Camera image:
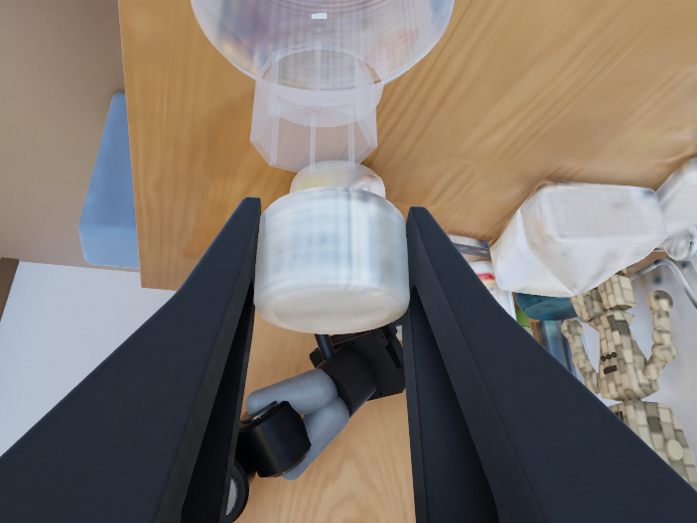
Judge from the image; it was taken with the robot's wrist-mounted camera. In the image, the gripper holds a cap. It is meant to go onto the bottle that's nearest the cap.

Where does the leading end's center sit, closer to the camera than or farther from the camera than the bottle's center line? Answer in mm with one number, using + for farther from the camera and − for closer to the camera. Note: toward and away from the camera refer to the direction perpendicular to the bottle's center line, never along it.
14
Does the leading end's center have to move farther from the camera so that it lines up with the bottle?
No
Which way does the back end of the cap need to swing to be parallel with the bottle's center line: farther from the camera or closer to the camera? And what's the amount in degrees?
Farther, 1°
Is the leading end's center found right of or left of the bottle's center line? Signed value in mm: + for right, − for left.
4
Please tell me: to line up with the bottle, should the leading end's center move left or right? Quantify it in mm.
Left, 4 mm
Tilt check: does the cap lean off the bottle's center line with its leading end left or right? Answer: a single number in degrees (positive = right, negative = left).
-1
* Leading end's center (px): (331, 218)
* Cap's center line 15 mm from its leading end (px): (332, 289)
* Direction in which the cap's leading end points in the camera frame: [-0.02, -0.82, 0.57]
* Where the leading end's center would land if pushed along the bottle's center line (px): (331, 180)
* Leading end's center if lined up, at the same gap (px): (312, 184)
